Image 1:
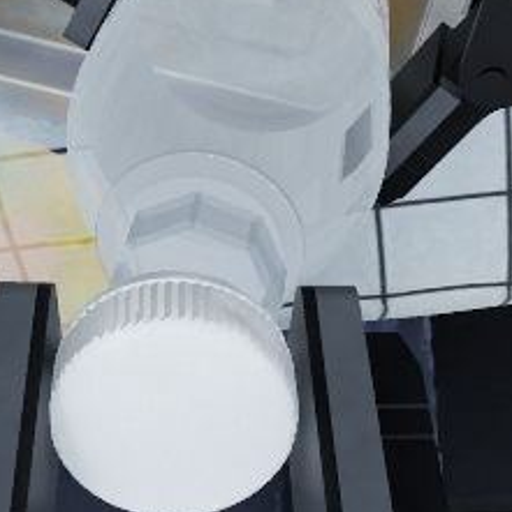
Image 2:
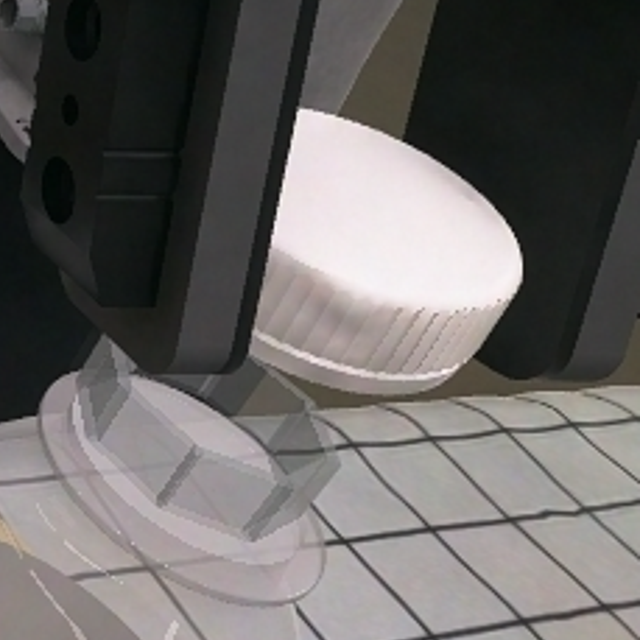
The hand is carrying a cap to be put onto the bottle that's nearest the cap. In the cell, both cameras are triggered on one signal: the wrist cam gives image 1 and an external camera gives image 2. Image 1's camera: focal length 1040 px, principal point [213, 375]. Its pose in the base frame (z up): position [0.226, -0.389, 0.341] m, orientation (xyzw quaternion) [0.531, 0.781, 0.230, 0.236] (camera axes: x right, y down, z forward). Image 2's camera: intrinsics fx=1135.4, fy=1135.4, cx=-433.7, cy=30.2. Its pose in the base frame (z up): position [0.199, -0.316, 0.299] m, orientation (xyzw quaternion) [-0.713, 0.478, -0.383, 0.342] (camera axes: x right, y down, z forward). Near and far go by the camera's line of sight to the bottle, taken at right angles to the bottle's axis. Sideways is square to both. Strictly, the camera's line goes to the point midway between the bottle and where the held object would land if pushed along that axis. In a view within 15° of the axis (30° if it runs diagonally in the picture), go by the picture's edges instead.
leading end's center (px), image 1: [174, 371]
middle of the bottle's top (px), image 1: [193, 297]
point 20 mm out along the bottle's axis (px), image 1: [171, 387]
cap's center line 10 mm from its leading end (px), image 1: [173, 418]
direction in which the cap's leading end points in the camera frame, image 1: [-0.03, -0.56, 0.83]
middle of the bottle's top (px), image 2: [219, 394]
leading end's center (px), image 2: [294, 280]
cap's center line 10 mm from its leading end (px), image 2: [338, 206]
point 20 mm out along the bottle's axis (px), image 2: [317, 253]
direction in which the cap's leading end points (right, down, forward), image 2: [-0.07, 0.83, 0.55]
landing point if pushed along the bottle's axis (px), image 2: [218, 389]
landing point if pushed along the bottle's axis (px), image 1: [191, 301]
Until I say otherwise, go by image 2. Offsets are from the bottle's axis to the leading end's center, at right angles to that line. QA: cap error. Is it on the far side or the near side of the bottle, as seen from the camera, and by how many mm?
Far side, 1 mm
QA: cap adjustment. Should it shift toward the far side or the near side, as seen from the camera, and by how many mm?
Near side, 1 mm
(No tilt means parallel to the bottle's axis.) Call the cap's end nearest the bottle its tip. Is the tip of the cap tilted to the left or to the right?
The tip is tilted to the right.
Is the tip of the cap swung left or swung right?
It's swung right.
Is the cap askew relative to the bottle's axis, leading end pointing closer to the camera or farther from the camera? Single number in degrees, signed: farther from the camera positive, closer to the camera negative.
9.1
